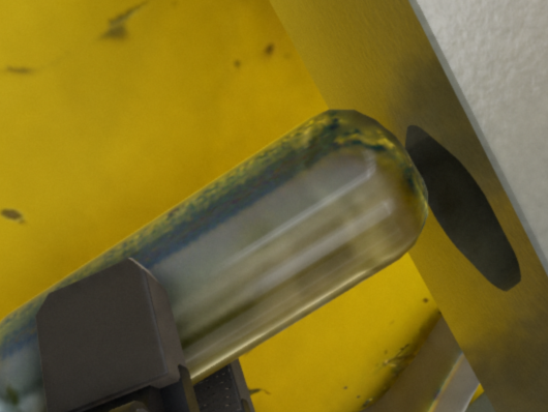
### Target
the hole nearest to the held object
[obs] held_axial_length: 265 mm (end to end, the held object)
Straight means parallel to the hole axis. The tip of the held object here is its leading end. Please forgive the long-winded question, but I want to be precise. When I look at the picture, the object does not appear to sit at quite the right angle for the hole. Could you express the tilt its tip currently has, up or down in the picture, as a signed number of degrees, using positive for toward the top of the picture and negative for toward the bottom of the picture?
+2°

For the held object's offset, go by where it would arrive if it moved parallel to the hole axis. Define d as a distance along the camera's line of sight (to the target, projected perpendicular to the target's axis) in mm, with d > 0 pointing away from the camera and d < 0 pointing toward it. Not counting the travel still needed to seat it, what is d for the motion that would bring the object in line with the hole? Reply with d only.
-6.6

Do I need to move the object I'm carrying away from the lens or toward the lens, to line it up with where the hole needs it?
I need to move it toward the lens.

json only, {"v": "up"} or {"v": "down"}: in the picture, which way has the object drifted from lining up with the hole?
{"v": "up"}

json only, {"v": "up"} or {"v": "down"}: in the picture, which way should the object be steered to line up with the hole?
{"v": "down"}

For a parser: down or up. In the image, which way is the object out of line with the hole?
up
